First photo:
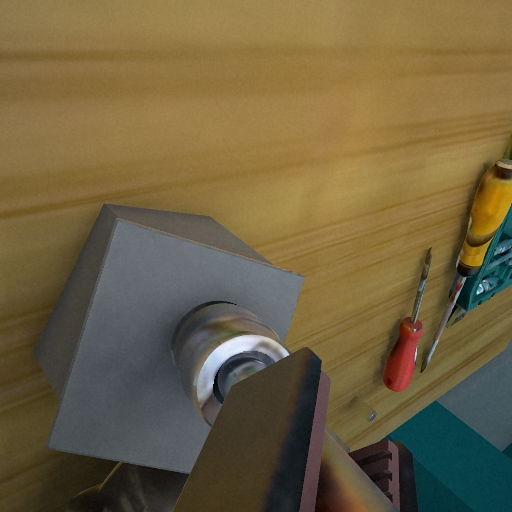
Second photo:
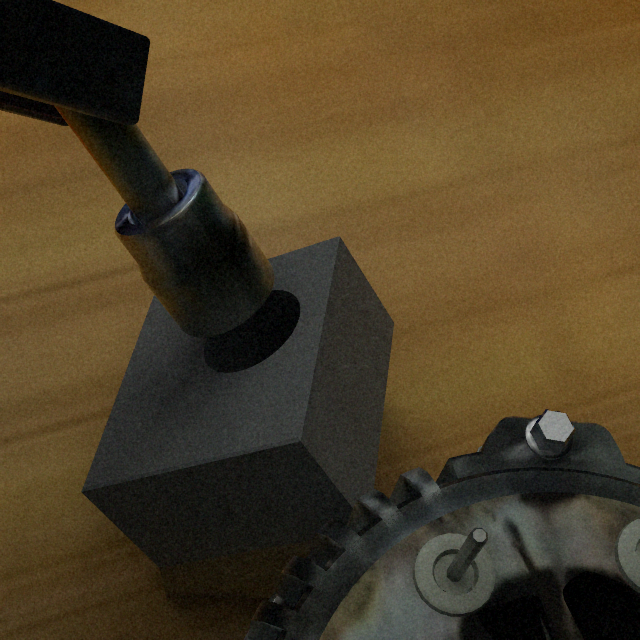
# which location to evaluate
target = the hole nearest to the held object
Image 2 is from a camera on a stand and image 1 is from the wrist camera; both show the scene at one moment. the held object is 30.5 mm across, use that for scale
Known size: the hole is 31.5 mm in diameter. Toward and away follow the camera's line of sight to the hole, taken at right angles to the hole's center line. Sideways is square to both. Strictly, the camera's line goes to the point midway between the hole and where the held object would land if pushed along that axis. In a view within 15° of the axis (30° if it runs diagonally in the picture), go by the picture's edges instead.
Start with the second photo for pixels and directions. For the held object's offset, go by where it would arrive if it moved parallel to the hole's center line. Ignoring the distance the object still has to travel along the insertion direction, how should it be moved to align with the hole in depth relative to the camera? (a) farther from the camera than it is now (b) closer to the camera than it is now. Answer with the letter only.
b
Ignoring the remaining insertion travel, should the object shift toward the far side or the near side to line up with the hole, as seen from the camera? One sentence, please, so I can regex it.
It should shift toward the near side.
